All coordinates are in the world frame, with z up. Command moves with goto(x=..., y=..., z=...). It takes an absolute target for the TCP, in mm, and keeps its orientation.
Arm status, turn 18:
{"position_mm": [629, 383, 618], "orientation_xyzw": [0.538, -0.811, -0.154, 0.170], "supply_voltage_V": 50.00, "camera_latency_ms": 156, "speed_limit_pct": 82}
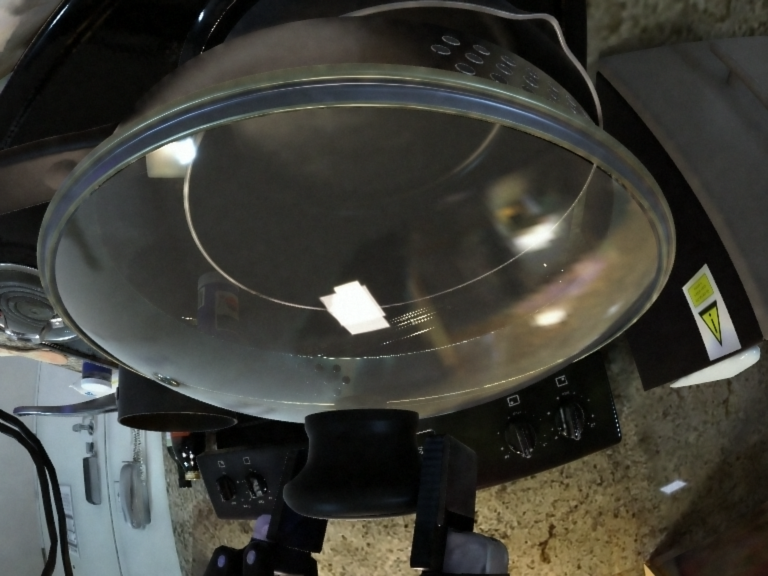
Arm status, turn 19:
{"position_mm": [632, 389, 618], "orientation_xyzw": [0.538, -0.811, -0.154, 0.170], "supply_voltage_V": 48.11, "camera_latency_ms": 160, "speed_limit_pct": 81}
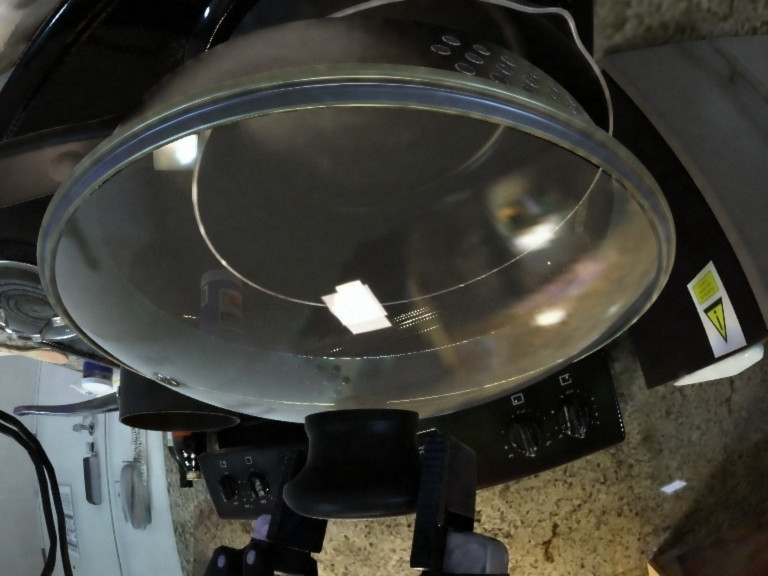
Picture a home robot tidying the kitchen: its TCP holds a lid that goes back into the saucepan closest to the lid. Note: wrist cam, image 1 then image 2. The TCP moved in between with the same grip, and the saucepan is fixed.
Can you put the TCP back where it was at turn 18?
goto(x=629, y=383, z=618)
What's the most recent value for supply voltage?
48.11 V
